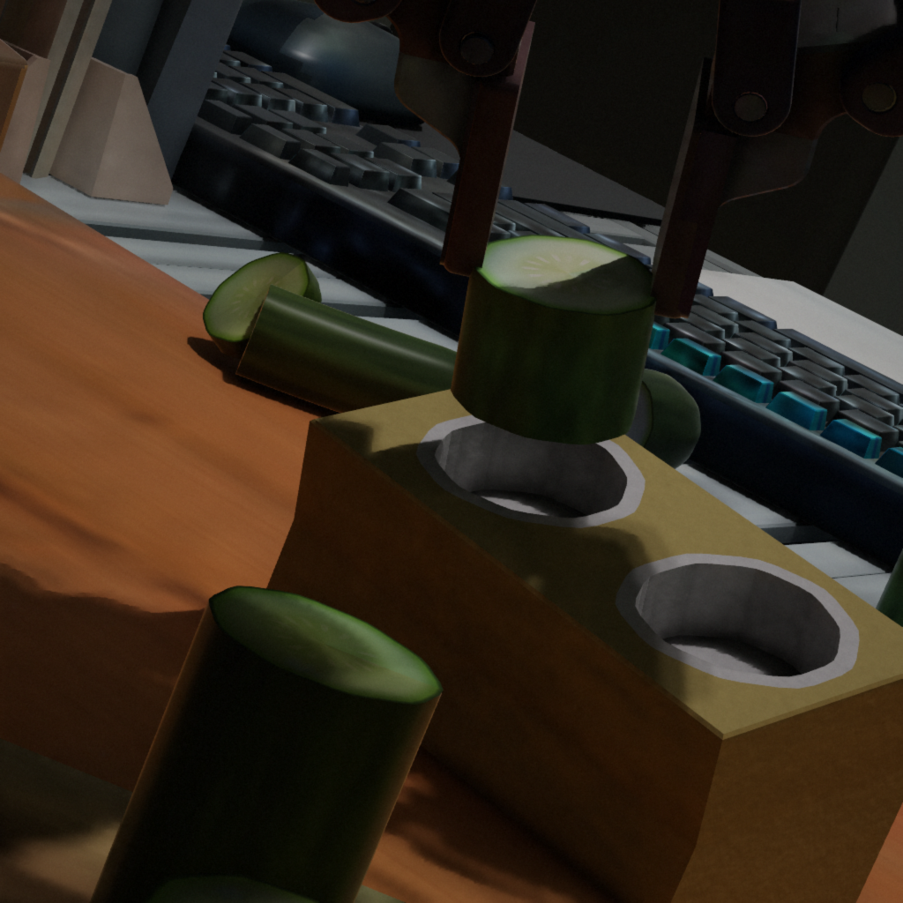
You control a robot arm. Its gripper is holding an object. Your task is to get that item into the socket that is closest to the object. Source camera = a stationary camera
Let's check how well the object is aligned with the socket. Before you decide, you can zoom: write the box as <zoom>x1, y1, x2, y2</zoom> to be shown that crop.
<zoom>330, 180, 770, 620</zoom>
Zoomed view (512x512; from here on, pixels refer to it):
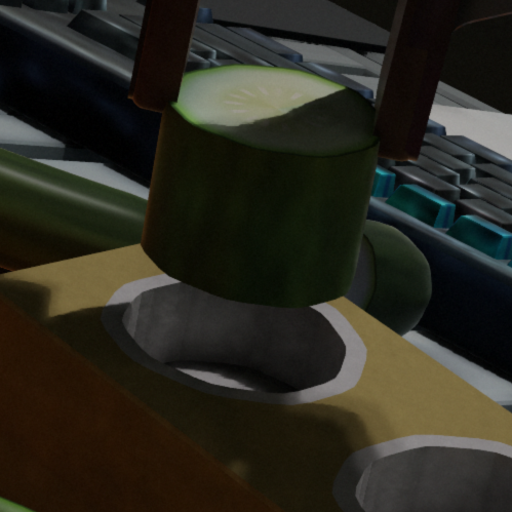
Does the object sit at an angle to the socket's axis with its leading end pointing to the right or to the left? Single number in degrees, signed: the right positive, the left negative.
1
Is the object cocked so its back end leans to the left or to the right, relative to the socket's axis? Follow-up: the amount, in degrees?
Left, 1°
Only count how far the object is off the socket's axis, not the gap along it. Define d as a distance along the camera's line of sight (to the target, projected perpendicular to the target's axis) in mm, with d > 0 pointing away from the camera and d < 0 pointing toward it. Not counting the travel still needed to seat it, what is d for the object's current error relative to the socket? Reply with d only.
-3
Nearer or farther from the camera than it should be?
nearer
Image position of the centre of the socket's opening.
x=236, y=334
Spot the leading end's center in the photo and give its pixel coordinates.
x=250, y=256
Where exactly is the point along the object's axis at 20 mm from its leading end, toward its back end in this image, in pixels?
x=273, y=127
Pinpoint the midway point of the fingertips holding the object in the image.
x=277, y=98
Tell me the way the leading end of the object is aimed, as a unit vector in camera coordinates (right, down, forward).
[-0.15, 0.88, 0.45]
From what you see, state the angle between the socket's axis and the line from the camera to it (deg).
62°
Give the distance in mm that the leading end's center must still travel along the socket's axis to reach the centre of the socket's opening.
14 mm
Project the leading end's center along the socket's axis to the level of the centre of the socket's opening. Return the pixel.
x=232, y=342
